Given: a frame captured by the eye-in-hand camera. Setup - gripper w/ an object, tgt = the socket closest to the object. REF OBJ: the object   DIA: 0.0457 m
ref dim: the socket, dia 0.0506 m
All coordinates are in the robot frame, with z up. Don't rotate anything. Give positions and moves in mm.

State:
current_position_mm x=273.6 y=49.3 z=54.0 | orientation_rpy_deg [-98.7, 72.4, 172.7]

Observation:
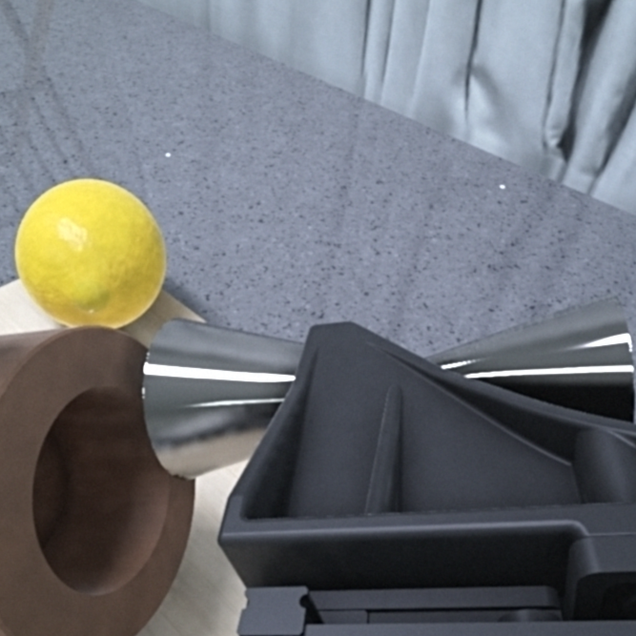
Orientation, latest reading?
[-98.7, 72.4, 172.7]
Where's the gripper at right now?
x=273.6 y=49.3 z=54.0
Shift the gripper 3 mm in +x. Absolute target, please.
x=276.6 y=49.3 z=54.0
